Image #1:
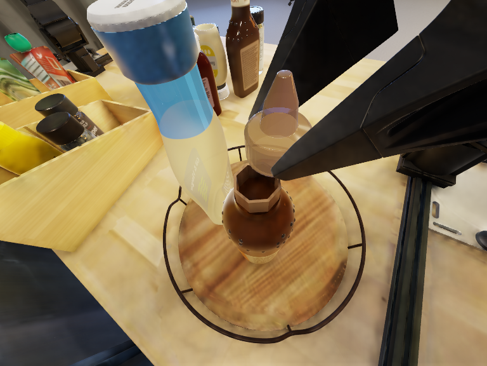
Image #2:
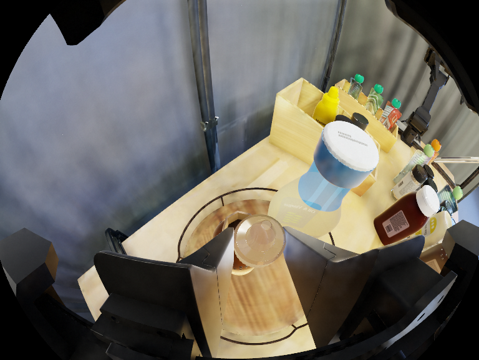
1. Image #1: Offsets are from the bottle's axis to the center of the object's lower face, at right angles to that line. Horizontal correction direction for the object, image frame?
left

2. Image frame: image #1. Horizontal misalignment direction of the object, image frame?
right

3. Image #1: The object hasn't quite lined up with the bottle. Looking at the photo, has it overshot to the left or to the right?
It has overshot to the right.

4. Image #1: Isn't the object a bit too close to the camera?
No
